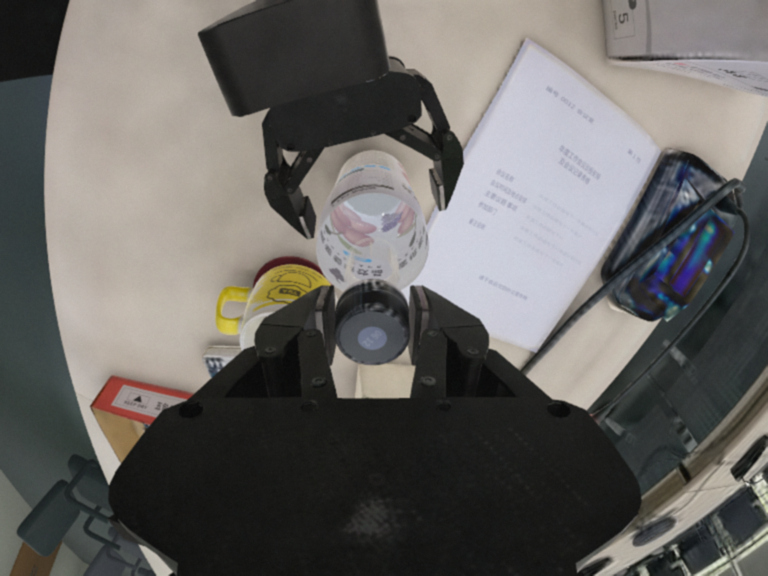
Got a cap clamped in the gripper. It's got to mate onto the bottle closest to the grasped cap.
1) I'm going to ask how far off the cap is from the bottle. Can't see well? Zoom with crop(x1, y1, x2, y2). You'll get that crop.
crop(320, 220, 460, 360)
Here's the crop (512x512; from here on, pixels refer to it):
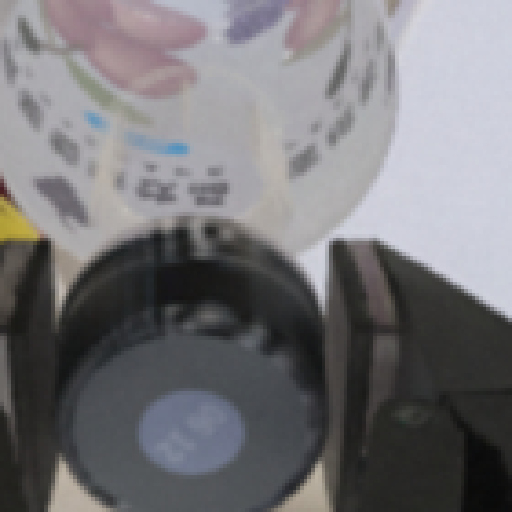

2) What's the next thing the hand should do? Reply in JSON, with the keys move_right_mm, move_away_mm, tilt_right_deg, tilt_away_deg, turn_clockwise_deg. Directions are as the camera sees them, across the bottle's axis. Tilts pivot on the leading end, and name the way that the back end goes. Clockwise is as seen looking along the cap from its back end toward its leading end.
{"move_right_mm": 0.1, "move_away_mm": -5.1, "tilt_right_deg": 0, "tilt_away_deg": 1, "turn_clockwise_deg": 0}

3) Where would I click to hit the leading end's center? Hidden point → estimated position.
(190, 330)

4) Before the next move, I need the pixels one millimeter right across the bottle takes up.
7.7

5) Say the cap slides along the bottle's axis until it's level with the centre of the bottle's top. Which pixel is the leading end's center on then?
(190, 256)

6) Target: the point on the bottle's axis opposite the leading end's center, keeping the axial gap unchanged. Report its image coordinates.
(191, 294)
